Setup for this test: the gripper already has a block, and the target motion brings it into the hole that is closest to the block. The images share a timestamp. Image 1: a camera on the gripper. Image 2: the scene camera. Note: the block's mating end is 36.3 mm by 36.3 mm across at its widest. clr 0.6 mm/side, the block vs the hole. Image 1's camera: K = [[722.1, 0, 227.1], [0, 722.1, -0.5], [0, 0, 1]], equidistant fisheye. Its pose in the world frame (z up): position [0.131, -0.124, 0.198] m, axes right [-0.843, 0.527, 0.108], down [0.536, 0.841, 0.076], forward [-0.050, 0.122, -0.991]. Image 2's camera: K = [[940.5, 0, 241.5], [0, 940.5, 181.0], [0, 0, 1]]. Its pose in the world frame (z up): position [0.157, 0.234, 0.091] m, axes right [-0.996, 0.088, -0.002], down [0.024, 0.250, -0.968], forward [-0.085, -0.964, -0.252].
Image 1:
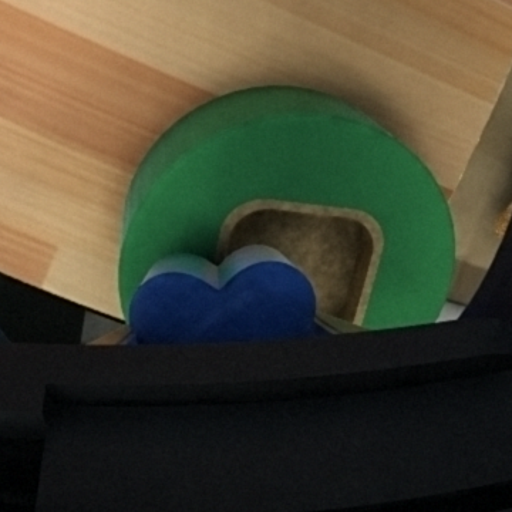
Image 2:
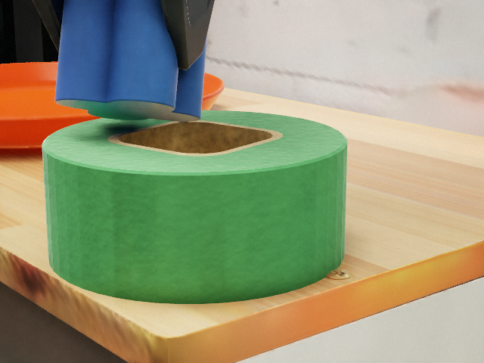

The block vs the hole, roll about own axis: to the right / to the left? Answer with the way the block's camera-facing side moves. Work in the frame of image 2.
right
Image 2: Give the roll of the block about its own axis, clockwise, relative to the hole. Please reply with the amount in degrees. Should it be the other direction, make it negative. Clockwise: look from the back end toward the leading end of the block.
-16
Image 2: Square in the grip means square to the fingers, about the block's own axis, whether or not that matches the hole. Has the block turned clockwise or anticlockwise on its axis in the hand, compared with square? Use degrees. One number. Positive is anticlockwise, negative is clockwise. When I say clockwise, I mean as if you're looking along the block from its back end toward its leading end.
3
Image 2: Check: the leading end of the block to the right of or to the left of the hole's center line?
left
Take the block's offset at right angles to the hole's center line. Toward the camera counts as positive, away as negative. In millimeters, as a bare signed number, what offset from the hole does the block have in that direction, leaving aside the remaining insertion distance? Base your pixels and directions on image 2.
-4
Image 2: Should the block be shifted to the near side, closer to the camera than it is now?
Yes
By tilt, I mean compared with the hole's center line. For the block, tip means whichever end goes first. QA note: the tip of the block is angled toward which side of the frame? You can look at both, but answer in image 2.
Left
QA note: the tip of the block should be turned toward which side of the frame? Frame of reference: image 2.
Right
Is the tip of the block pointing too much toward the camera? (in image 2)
Yes
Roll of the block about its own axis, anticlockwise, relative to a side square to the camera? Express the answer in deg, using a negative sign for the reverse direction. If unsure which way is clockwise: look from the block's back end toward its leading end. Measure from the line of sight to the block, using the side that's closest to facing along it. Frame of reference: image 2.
-29
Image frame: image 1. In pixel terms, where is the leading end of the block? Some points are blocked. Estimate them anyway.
(223, 320)
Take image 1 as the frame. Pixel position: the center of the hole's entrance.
(294, 280)
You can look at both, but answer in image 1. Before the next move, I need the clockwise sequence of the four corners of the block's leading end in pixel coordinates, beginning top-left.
(141, 255), (289, 240), (304, 380), (157, 395)
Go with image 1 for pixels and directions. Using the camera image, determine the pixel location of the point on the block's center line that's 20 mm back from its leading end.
(225, 337)
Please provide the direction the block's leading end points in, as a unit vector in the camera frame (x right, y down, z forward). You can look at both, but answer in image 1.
[-0.02, 0.25, 0.97]
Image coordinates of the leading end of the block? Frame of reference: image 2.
(129, 111)
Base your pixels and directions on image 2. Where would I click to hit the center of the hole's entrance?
(195, 136)
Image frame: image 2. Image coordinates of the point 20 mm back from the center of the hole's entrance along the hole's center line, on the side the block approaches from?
(194, 68)
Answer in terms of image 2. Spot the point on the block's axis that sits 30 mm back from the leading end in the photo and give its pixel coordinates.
(138, 10)
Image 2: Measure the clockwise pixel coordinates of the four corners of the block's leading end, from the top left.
(42, 99), (157, 100), (210, 122), (105, 120)
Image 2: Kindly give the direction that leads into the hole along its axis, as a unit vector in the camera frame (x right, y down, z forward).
[0.00, 0.97, 0.25]
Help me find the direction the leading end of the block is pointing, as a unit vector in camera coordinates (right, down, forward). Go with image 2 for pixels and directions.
[-0.08, 0.99, -0.08]
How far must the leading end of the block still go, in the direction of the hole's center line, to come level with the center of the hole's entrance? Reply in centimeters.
0.7 cm
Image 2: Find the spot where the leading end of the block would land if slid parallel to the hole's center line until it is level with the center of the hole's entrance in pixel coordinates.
(129, 134)
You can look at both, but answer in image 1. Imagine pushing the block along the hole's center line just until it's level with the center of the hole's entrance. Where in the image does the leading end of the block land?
(220, 306)
